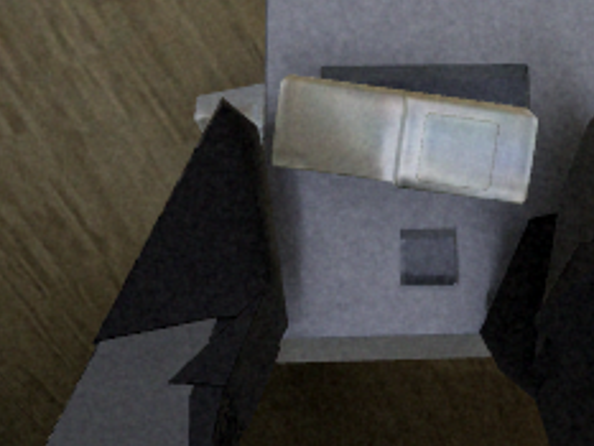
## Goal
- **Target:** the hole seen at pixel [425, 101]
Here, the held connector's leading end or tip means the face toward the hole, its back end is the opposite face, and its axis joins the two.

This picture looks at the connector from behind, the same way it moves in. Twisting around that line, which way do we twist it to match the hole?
Counterclockwise.

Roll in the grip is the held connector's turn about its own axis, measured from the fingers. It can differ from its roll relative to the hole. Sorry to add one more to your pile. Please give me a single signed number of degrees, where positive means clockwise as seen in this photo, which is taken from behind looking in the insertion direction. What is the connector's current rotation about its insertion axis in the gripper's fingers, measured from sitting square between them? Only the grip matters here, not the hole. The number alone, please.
8

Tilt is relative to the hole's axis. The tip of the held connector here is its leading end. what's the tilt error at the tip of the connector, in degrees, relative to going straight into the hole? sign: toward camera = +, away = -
-23°

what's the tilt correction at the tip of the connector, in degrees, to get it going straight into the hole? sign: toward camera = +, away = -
+23°

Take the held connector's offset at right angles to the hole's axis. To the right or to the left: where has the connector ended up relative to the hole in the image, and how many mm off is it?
To the left, 2.5 mm

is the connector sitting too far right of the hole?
no

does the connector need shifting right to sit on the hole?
yes

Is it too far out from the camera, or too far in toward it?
Too far in toward the camera, 11.7 mm.

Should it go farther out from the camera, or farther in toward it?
Farther out from the camera, 11.7 mm.

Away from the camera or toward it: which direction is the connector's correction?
Away from the camera.
